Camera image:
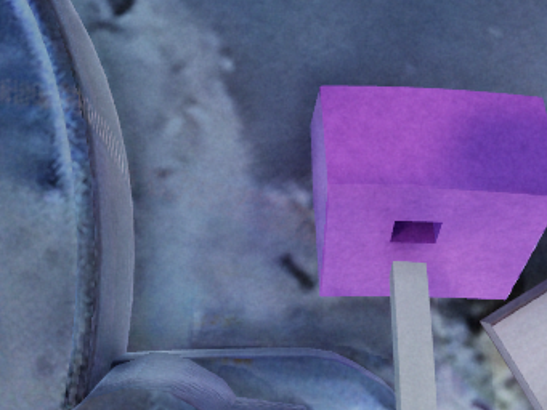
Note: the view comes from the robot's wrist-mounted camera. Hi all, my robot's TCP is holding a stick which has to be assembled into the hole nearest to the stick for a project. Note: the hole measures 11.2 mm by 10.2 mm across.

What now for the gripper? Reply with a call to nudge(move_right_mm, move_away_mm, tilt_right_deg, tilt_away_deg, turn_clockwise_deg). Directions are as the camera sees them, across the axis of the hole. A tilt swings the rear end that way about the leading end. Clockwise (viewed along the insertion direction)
nudge(2.9, -6.3, 1, 7, -1)
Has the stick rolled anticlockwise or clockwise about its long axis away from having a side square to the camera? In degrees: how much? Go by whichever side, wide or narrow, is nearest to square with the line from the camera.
clockwise, 11°
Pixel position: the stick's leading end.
(407, 270)
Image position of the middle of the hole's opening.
(415, 232)
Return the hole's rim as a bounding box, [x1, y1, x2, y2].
[389, 220, 442, 243]
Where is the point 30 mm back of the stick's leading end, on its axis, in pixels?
(414, 375)
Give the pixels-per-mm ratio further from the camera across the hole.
2.1
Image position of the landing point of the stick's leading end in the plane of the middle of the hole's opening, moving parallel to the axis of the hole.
(404, 246)
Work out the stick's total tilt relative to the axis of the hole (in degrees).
7°
